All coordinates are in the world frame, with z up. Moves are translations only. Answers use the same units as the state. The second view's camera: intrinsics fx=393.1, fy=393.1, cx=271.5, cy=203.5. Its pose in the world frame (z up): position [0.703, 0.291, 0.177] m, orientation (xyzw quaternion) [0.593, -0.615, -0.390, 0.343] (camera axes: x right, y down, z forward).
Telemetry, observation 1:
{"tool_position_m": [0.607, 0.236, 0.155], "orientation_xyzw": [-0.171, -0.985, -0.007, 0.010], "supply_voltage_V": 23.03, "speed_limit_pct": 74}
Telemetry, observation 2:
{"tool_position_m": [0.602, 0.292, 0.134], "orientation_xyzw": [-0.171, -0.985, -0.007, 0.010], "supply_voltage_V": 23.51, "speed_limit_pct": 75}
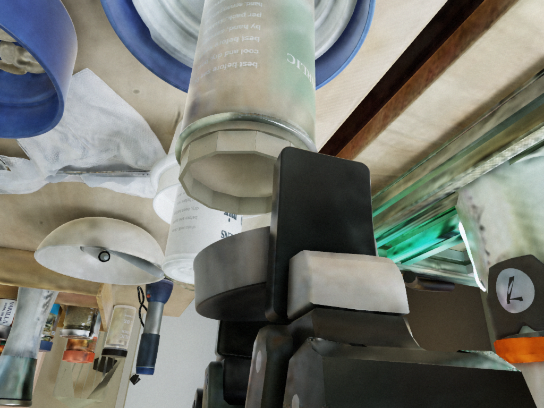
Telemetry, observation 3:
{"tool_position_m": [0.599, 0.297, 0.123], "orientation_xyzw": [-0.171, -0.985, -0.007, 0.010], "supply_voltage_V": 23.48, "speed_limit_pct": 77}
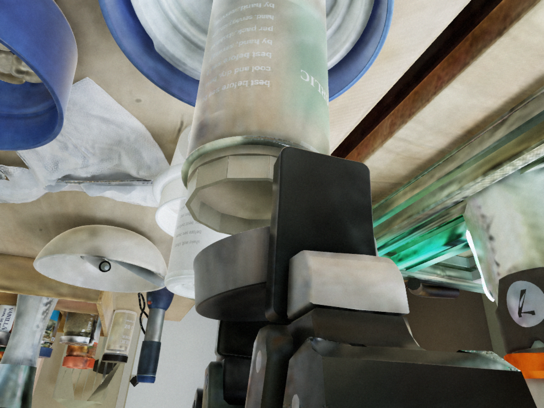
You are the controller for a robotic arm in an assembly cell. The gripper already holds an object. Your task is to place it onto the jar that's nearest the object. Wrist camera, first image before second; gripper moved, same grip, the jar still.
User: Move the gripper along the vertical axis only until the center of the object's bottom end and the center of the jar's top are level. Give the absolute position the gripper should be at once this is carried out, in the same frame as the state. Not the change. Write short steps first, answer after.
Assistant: Now at [0.599, 0.297, 0.123]
Move by [0.000, 0.000, -0.018]
x: 0.599 + 0.000 = 0.599
y: 0.297 + 0.000 = 0.297
z: 0.123 - 0.018 = 0.105
Final answer: [0.599, 0.297, 0.105]
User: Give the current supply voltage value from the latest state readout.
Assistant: 23.48 V
